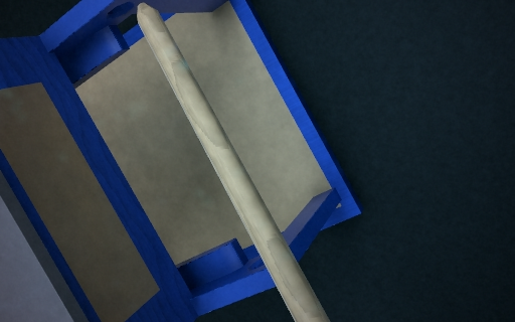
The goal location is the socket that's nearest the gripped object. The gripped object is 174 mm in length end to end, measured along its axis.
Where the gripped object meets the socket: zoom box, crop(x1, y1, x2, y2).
crop(90, 0, 200, 110)
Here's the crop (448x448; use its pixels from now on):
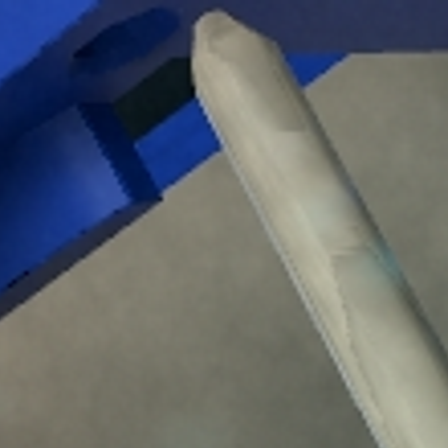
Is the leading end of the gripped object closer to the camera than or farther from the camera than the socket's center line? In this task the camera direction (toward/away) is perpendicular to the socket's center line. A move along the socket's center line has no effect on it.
Closer
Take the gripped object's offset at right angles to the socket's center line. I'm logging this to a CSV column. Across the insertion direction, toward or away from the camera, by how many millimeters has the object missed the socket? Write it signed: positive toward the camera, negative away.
9.3
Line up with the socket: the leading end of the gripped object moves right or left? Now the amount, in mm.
Left, 7.9 mm
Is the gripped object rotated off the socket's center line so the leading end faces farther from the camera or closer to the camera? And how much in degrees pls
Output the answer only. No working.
Farther, 27°
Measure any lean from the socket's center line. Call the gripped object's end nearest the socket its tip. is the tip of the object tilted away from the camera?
yes
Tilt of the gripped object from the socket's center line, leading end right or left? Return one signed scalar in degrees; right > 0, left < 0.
1
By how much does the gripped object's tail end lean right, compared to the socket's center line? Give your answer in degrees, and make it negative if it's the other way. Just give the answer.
-1
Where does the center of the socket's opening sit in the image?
(124, 41)
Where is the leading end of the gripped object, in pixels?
(212, 24)
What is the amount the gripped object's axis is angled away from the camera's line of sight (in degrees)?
47°
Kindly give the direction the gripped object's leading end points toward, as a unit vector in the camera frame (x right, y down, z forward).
[-0.45, -0.80, 0.40]
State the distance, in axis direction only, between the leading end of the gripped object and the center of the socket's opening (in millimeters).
5.1 mm
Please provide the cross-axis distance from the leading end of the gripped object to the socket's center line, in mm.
12.2 mm
